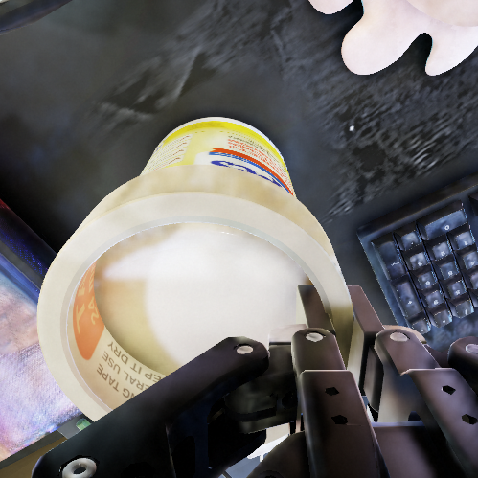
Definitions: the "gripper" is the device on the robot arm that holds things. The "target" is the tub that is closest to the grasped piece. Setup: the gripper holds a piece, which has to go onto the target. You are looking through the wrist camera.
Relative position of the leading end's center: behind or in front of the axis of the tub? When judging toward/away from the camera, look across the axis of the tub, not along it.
in front
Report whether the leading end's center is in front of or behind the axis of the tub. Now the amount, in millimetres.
27.2 mm in front
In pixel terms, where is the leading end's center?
x=208, y=297
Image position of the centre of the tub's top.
x=200, y=353
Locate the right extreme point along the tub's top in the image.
x=332, y=364
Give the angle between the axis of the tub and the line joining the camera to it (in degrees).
37.9
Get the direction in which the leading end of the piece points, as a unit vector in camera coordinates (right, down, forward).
[-0.08, -0.48, 0.88]
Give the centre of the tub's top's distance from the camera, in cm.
19.1 cm
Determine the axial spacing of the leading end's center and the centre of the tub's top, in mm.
1.8
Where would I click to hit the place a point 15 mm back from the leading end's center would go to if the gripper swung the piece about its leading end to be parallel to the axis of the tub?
x=205, y=320
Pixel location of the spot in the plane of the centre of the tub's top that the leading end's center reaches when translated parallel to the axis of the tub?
x=208, y=294
